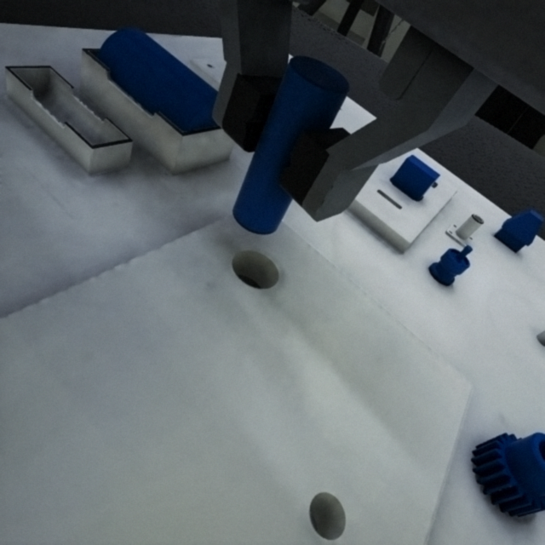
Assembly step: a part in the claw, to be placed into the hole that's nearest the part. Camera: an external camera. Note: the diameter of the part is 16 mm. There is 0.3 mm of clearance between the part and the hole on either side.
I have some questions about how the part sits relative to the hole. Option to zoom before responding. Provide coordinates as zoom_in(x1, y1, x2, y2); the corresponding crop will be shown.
zoom_in(140, 20, 430, 310)
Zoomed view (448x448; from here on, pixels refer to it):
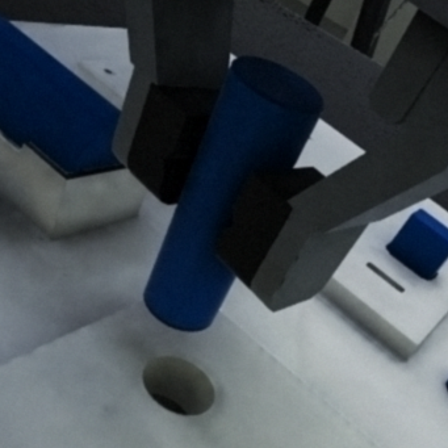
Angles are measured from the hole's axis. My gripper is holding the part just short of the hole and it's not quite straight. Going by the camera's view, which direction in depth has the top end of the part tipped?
Toward the camera
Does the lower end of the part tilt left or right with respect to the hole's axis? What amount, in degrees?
Right, 1°
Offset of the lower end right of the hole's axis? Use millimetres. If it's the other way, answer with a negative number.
-8
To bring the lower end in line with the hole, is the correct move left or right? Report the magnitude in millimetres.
Right, 8 mm
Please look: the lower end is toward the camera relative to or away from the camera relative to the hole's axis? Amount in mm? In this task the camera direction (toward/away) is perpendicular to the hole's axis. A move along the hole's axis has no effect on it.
Away, 8 mm
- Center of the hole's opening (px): (179, 384)
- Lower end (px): (179, 305)
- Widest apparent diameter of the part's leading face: 75 px
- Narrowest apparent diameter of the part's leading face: 47 px
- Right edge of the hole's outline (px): (213, 402)
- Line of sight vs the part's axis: 51°
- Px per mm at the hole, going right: 4.6
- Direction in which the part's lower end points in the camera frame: [-0.35, 0.61, 0.71]
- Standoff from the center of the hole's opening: 13 mm
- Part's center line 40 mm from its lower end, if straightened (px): (264, 131)
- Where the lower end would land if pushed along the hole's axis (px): (158, 347)
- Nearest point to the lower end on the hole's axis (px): (202, 343)
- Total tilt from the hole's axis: 4°
